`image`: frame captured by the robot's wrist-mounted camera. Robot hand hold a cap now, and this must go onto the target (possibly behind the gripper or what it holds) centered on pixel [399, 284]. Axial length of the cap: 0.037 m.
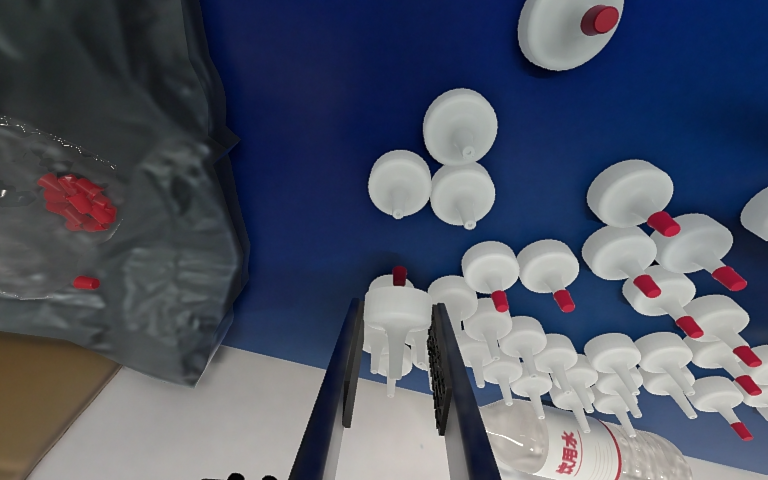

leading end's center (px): [398, 297]
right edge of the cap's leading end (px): [431, 299]
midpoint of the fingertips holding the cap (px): [396, 322]
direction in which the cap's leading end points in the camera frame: [0.06, -0.87, 0.48]
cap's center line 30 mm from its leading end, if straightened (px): [395, 350]
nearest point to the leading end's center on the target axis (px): [398, 297]
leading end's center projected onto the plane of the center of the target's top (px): [398, 284]

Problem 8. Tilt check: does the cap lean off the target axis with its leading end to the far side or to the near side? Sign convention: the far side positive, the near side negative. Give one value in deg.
-25

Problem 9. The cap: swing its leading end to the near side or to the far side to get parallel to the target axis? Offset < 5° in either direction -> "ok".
far side

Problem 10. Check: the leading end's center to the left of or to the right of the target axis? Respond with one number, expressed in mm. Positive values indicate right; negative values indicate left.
-0.1
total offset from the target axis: 0.2 mm
